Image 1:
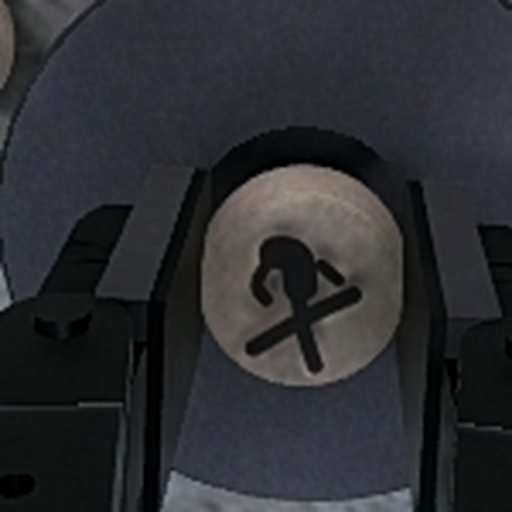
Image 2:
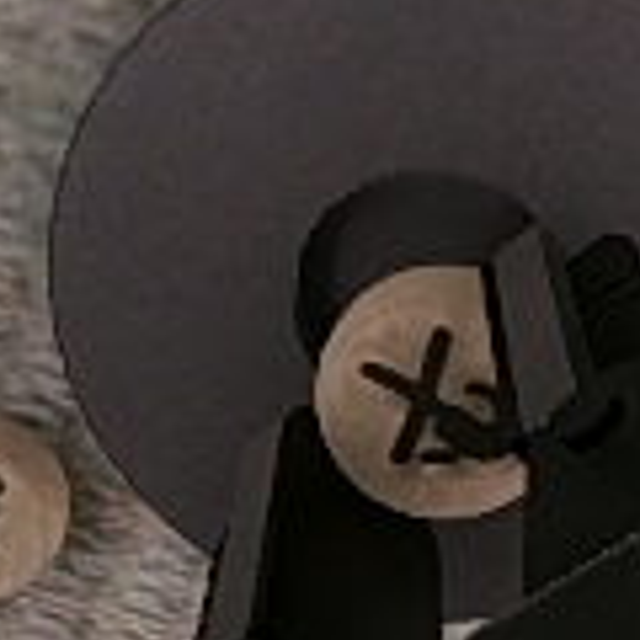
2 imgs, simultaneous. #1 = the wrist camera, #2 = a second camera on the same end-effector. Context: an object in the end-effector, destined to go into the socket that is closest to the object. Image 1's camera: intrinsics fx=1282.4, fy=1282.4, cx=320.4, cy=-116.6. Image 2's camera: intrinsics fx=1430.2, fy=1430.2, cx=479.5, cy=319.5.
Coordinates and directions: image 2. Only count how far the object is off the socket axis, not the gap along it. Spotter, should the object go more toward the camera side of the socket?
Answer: Yes

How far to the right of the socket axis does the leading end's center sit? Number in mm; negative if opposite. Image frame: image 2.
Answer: 2

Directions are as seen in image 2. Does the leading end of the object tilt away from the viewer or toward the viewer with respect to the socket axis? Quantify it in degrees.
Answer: toward, 4°
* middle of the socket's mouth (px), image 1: (304, 232)
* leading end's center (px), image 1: (304, 253)
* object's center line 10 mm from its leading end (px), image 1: (301, 291)
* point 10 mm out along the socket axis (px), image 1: (300, 270)
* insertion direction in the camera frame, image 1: [0.04, -0.22, 0.98]
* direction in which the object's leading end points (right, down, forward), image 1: [0.02, -0.14, 0.99]
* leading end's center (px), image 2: (443, 367)
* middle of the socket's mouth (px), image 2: (429, 302)
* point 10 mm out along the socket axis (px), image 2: (426, 337)
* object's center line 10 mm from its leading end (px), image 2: (445, 415)
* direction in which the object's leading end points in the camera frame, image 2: [-0.05, -0.42, 0.90]
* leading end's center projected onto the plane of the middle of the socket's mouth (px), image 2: (444, 325)
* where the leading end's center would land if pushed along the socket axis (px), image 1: (308, 210)

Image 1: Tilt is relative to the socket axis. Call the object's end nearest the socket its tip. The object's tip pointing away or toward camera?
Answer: away

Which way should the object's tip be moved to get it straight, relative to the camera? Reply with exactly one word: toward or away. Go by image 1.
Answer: toward
